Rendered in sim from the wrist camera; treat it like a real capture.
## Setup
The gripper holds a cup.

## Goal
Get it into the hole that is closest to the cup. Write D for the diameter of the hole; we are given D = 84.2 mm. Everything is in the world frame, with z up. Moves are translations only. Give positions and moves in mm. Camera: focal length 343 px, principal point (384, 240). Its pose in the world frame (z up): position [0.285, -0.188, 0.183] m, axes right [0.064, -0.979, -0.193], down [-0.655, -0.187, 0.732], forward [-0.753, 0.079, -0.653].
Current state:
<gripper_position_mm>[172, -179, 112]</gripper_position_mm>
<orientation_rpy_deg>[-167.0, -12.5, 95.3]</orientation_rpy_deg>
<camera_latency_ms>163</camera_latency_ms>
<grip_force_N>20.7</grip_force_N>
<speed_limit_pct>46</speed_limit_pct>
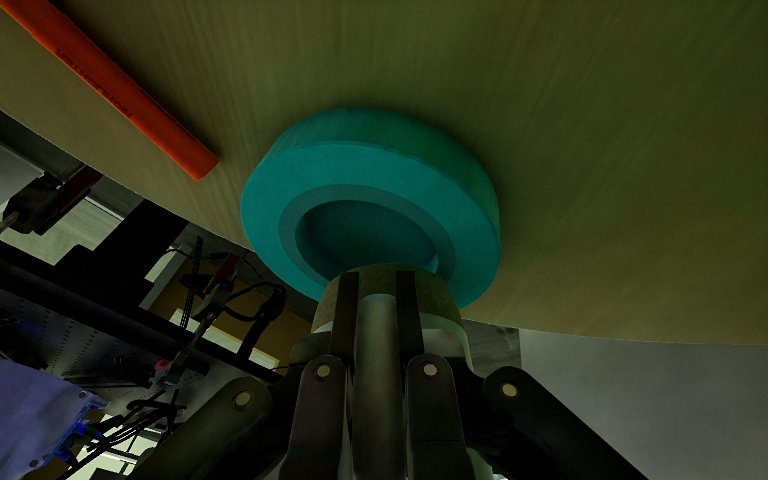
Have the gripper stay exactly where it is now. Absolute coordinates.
[172, -179, 112]
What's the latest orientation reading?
[-167.0, -12.5, 95.3]
